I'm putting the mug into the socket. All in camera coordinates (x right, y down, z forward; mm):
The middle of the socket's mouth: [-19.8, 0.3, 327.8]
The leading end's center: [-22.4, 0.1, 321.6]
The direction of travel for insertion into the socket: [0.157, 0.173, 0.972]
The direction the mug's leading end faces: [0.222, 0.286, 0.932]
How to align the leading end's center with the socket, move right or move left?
Right
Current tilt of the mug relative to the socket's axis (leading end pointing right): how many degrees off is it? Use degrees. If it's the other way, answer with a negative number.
3.8
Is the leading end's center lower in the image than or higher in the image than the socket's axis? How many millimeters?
0.9 mm lower
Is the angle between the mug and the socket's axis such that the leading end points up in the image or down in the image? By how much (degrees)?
6.8° down
